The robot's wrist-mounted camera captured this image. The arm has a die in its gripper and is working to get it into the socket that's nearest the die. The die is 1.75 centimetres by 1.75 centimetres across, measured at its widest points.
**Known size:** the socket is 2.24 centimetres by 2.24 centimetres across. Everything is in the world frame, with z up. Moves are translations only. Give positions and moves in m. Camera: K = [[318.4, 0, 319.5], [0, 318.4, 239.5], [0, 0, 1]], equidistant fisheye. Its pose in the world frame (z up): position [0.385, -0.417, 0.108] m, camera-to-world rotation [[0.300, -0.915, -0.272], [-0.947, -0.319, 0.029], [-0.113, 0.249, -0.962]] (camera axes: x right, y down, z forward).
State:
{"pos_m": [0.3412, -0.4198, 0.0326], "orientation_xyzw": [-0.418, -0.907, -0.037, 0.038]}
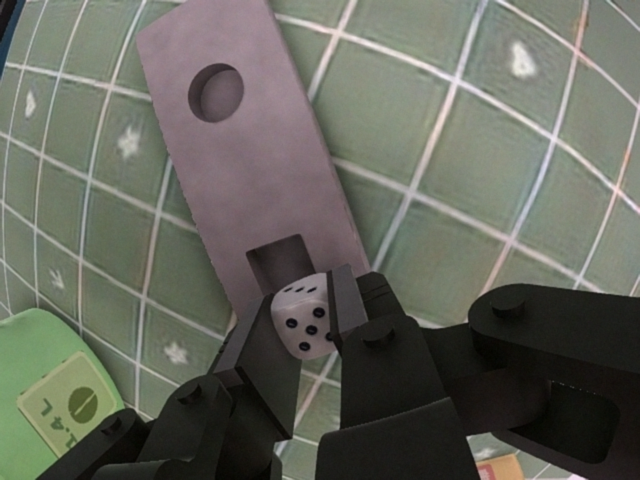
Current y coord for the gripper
-0.4198
